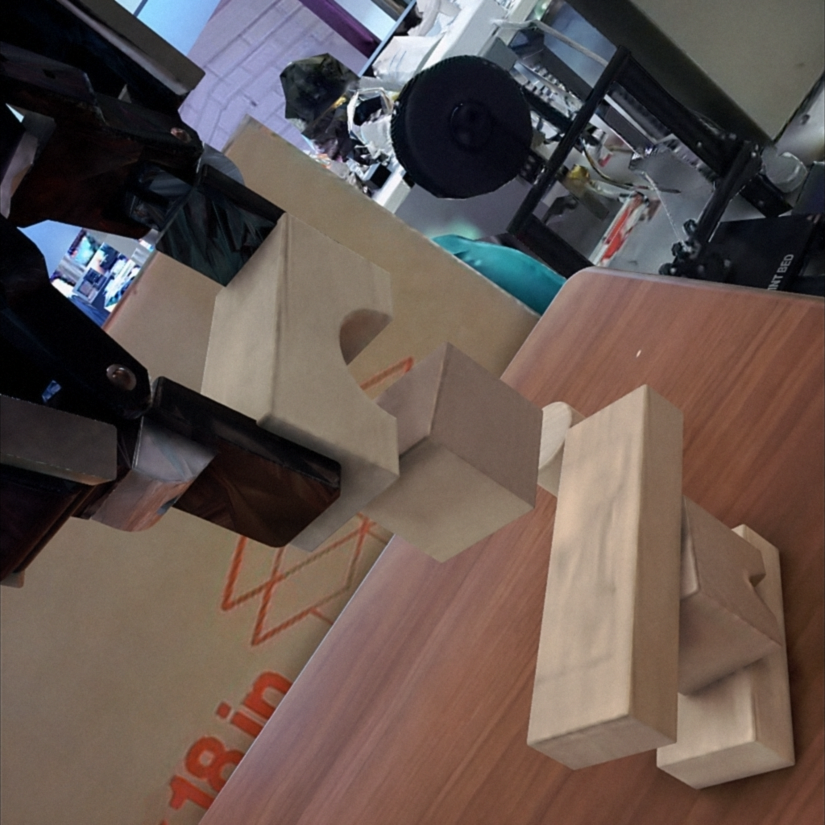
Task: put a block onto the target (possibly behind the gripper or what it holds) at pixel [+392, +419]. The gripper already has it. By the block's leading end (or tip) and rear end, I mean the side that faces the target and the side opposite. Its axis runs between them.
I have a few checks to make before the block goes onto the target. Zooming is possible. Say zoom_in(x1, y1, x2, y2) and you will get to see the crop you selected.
zoom_in(50, 200, 510, 660)
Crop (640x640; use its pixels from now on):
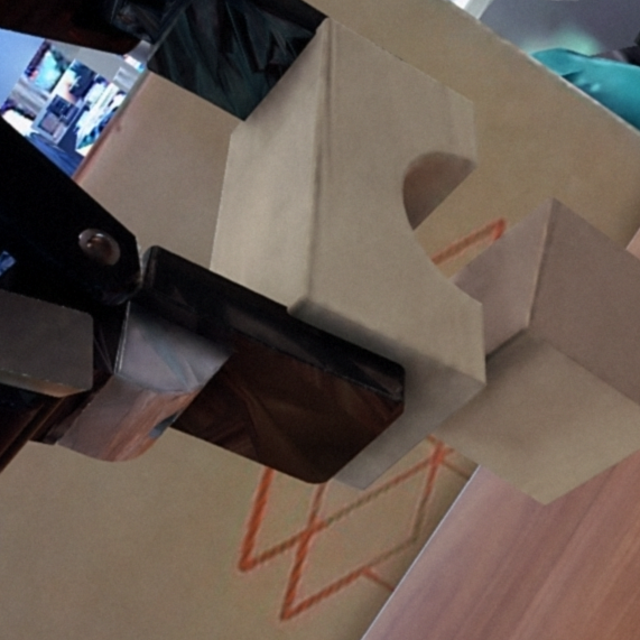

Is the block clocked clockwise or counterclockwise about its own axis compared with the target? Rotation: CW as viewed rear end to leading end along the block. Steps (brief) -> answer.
Across its leading end, its midline runs from [369, 338] to [481, 230]
Matched to the target, that would run from [370, 330] to [481, 238]
So it's rolled about 7° counterclockwise
=> Counterclockwise

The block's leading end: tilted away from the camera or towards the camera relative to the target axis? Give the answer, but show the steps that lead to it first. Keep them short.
If it were straight, the block would be seen about 72° from end-on
It's seen about 65° from end-on
Its rear end leans 72 - 65 = 7° towards the camera, so its leading end points away from the camera
=> Away

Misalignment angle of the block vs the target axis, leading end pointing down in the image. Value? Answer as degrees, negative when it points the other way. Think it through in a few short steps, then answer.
Leading end at [423, 286]
20 mm back along its center line: [312, 229]
If it were straight, that would be at [316, 215]
The difference has a component of 13.2 px down in the image
At about 6.8 px/mm, that's 13.2 / 6.8 = 1.9 mm
Its rear end leans asin(1.9 / 20) = 5° that way, so its leading end points up in the image
=> -5

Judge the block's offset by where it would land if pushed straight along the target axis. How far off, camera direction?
2.7 mm too far from the camera.
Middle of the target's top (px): [476, 305]
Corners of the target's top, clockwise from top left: [436, 286], [551, 190], [525, 327], [400, 420]
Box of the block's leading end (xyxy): [363, 102, 488, 494]
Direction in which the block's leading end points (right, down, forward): [0.78, 0.41, 0.47]
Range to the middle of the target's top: 21.1 cm

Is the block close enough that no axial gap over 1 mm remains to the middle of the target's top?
No
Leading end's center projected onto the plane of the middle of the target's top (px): [463, 312]
